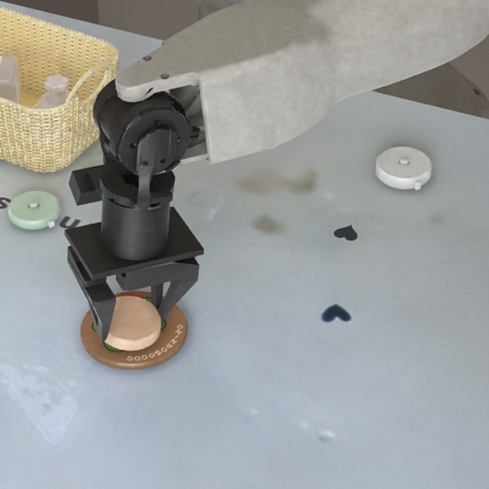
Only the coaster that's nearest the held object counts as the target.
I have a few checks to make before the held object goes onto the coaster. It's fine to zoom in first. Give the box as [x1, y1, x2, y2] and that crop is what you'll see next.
[50, 230, 240, 420]
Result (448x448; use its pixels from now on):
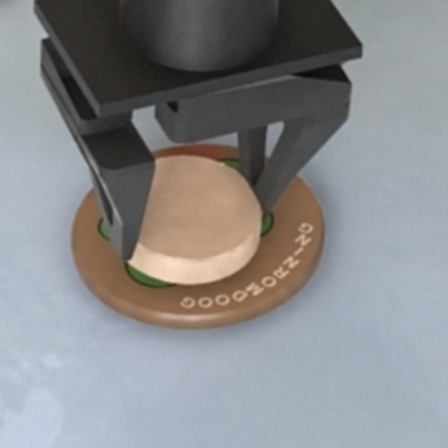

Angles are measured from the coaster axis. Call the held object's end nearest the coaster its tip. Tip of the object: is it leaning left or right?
Left.

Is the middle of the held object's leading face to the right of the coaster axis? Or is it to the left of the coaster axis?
left

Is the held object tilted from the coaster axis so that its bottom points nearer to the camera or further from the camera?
further

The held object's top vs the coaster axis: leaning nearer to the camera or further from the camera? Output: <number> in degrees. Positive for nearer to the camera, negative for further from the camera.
2.7

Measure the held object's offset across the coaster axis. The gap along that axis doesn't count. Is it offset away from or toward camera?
Toward

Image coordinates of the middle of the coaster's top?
[198, 226]

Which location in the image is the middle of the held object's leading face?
[185, 232]

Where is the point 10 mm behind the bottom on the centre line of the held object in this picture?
[186, 213]

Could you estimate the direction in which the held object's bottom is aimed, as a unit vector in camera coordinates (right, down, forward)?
[-0.12, 0.73, 0.67]

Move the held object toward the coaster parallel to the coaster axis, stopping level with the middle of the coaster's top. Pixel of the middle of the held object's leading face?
[185, 243]
